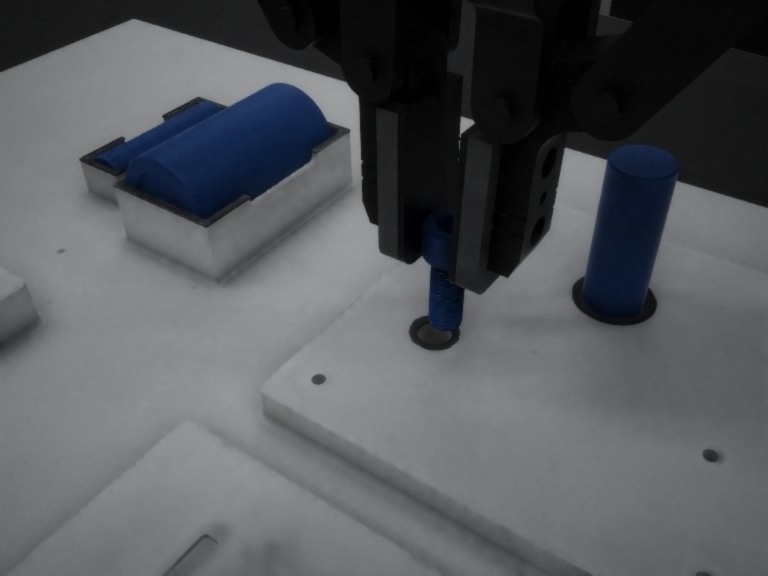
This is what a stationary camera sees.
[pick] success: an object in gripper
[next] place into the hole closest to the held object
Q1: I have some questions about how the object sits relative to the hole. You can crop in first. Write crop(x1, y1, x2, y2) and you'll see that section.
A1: crop(380, 180, 590, 390)
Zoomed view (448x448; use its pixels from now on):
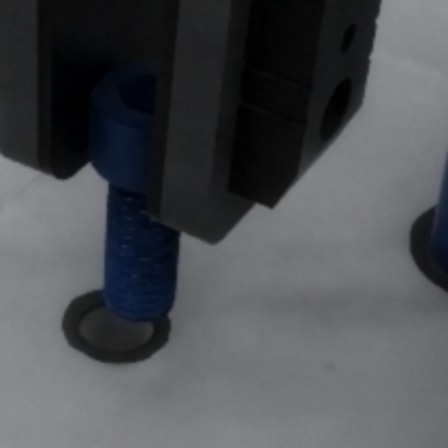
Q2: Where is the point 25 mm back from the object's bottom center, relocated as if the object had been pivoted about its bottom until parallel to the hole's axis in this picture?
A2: [148, 119]
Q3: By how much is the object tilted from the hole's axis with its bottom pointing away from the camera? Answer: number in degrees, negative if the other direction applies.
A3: +1
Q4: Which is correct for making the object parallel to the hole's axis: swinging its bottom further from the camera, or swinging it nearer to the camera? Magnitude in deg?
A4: Nearer, 1 deg
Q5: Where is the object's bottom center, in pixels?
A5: [139, 300]
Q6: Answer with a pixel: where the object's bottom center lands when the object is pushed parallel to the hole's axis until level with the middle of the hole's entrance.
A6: [136, 348]
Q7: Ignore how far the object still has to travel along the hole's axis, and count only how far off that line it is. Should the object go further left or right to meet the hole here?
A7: left
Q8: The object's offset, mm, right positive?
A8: 2.5 mm
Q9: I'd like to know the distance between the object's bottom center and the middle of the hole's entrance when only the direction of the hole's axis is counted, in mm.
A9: 7.4 mm
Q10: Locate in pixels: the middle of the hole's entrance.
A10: [116, 325]
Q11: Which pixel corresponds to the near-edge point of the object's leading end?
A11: [138, 325]
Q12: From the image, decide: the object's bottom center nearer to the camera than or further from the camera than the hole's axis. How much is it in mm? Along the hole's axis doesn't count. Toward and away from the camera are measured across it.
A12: Nearer, 3.8 mm
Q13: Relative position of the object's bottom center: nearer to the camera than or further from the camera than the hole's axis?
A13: Nearer
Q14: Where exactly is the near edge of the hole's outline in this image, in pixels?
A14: [114, 351]
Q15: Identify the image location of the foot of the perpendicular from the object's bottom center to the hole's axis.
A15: [118, 277]
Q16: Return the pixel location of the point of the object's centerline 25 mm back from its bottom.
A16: [148, 121]
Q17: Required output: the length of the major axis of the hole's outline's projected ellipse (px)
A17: 75 px
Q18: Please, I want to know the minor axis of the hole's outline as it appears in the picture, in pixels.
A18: 51 px
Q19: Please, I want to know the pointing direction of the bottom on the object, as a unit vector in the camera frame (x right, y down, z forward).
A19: [0.01, 0.76, 0.65]
